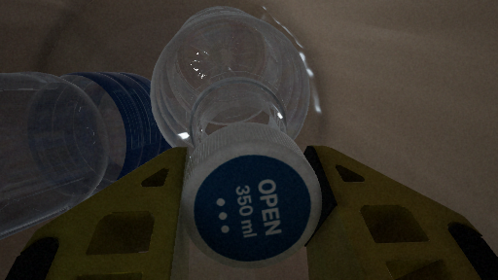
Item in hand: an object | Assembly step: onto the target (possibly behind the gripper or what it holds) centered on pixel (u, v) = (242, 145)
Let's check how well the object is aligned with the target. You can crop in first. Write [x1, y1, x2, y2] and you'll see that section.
[80, 30, 330, 280]
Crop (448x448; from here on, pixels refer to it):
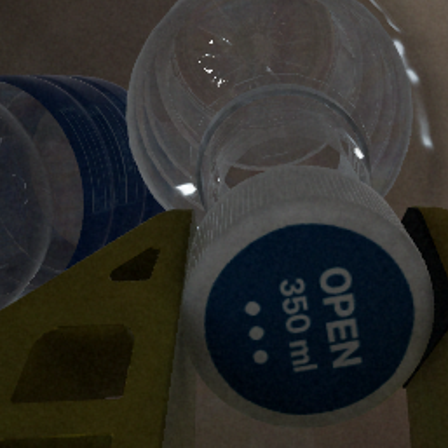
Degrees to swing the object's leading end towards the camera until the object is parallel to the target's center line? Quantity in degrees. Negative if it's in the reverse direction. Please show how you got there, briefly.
If it were straight, the object would be seen about 29° from end-on
It's seen about 24° from end-on
Its rear end leans 29 - 24 = 5° closer to the camera, so its leading end points farther from the camera
So: 5
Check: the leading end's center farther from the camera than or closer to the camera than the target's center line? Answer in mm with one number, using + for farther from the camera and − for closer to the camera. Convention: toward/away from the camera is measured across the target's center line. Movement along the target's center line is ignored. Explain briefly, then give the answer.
Leading end at (300, 272), target at (291, 206)
Gap along the axis ≈ 13.1 mm
Pushed straight on, it lands at (291, 231)
Its miss has a component of 25.3 px farther from the camera
Scale that way ≈ 5.88 px/mm
Offset = 25.3 / 5.88 = 4.3 mm
So: 4.3
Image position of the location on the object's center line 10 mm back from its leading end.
(307, 305)
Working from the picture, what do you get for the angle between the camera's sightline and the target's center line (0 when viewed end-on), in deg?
23°
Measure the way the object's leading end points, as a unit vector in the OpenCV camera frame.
[-0.09, -0.29, 0.95]
